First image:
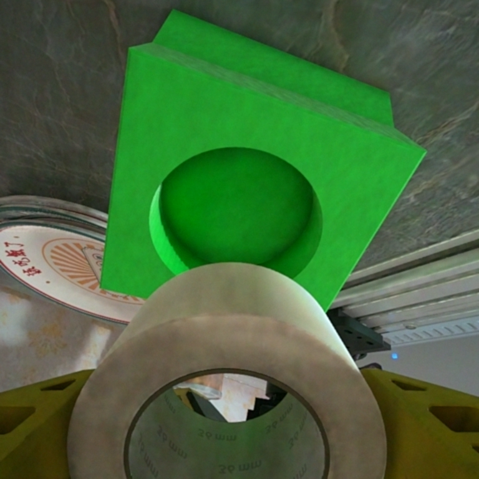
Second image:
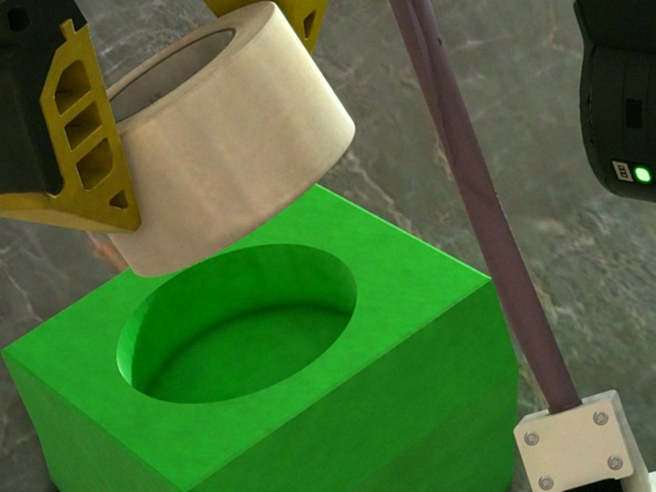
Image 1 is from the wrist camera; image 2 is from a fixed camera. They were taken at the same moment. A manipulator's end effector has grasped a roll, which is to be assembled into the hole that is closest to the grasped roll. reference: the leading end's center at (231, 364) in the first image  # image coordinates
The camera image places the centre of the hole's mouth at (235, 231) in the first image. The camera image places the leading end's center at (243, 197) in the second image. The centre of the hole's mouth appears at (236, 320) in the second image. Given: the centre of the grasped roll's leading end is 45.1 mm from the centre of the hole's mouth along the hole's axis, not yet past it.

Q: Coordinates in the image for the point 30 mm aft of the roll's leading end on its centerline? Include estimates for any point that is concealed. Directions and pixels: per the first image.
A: (227, 438)

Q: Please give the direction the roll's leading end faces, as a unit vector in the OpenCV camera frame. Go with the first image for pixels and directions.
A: [0.00, -0.19, 0.98]

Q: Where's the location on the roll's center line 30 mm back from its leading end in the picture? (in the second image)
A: (177, 99)

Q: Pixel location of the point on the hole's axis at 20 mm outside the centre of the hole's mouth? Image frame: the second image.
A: (213, 261)

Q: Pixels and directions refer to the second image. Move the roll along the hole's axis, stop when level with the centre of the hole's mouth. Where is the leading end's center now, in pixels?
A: (294, 336)

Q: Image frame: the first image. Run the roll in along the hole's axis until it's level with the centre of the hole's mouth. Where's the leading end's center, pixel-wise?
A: (234, 274)

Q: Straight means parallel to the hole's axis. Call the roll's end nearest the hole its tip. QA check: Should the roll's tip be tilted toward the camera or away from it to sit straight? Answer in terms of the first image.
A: The tip should be tilted 21° toward the camera.

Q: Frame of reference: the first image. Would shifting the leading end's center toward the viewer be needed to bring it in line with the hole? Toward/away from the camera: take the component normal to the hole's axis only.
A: yes
